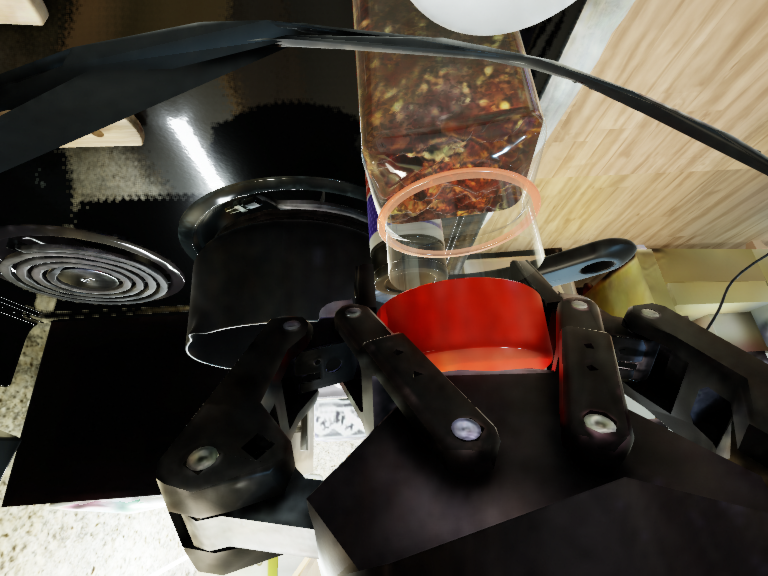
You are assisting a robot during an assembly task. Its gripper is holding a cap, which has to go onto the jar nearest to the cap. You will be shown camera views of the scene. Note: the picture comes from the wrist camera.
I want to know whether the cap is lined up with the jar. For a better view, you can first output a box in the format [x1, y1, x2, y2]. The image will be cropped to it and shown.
[320, 140, 610, 430]
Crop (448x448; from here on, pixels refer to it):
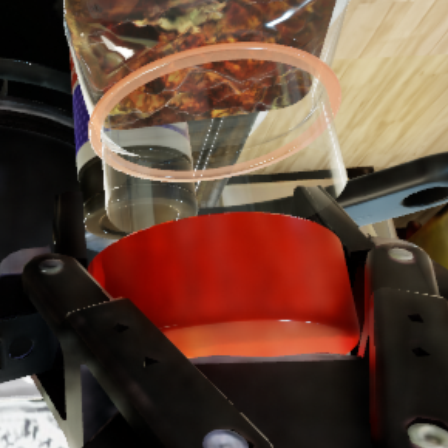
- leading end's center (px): [210, 270]
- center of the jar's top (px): [212, 129]
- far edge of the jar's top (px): [218, 181]
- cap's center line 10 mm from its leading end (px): [216, 312]
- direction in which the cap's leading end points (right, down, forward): [-0.04, -0.89, 0.44]
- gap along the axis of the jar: 29.6 mm
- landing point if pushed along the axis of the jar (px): [194, 153]
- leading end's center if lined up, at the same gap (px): [231, 253]

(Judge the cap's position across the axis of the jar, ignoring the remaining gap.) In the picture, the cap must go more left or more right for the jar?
More right

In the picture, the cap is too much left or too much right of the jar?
Too much left

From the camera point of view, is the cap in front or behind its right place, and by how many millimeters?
Behind, 10.1 mm

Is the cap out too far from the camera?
Yes
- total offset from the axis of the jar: 11.2 mm
